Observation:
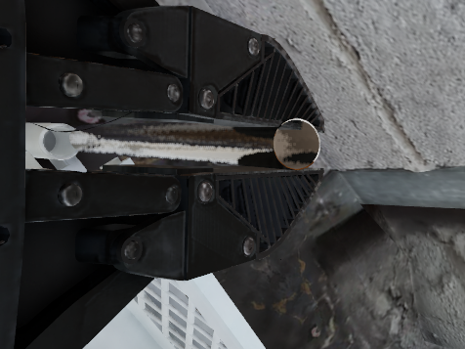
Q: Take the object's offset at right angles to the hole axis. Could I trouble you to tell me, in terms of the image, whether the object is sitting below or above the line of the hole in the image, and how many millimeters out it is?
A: Above, 2 mm

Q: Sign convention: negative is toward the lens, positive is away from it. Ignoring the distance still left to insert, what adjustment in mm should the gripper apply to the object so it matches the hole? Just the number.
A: -11

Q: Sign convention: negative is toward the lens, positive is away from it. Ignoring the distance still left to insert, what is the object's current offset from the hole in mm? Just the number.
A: 11

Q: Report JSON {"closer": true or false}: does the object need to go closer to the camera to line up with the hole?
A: {"closer": true}

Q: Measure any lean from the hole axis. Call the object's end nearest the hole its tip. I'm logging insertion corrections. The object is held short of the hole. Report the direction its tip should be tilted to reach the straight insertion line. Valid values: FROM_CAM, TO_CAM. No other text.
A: TO_CAM
